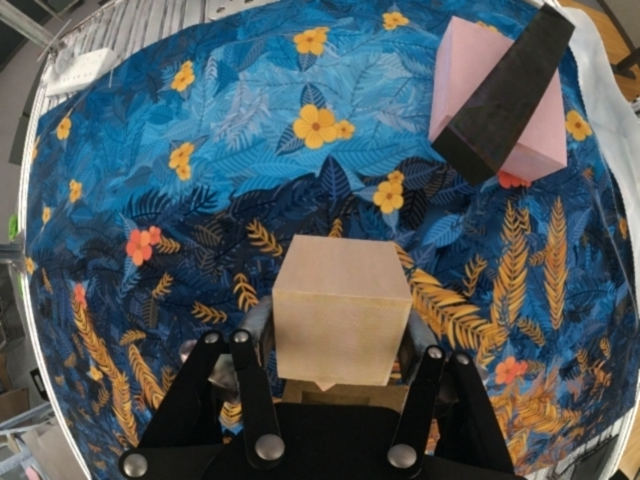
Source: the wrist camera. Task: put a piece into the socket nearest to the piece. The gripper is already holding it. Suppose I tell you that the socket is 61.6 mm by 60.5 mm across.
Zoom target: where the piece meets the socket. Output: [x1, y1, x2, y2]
[190, 160, 510, 480]
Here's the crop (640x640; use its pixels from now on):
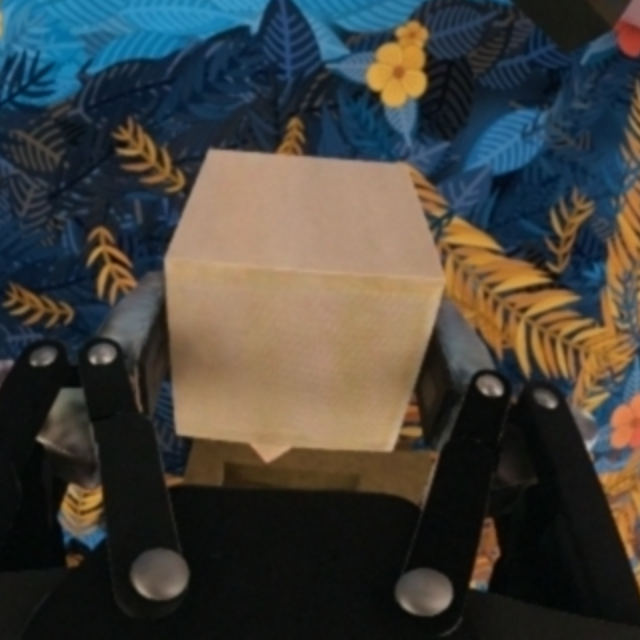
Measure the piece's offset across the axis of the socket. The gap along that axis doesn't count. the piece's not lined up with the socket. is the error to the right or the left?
to the left
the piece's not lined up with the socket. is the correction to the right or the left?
to the right
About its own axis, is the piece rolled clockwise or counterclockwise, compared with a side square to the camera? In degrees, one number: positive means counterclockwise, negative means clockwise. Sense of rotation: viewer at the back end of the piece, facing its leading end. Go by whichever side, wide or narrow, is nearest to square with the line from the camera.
+2
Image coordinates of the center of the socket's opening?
(286, 524)
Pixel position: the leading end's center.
(289, 372)
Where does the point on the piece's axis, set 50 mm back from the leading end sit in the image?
(304, 237)
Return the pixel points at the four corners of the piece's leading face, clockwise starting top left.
(208, 305), (376, 318), (392, 452), (175, 435)
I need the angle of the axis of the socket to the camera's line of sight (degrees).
31°
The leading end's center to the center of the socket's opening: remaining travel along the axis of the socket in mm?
89.4 mm
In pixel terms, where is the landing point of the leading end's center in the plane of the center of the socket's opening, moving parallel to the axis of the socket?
(272, 521)
